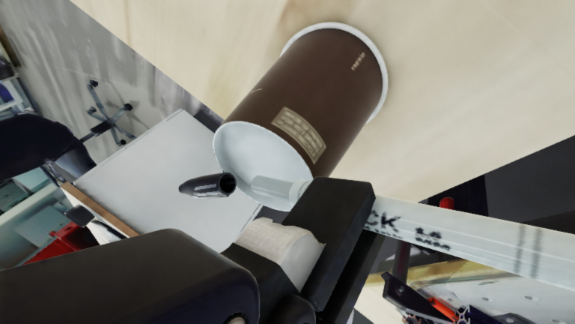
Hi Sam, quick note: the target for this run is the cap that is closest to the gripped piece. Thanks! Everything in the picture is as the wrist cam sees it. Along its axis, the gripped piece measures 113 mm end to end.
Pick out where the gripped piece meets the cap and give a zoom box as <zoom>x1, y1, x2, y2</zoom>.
<zoom>190, 120, 300, 230</zoom>
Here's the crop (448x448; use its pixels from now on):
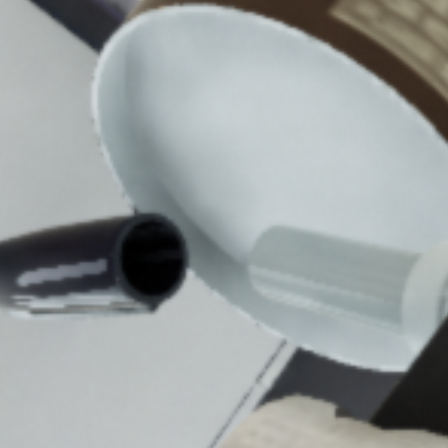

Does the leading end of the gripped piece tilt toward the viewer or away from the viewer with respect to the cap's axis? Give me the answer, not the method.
Away

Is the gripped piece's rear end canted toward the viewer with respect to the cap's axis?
Yes

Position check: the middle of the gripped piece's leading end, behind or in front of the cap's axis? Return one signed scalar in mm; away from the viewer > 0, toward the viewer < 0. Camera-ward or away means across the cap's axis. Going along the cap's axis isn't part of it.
-0.7
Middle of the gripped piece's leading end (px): (278, 261)
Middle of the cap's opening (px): (152, 258)
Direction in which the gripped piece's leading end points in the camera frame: [-0.71, -0.09, 0.70]
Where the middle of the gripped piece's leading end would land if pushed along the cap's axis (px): (149, 273)
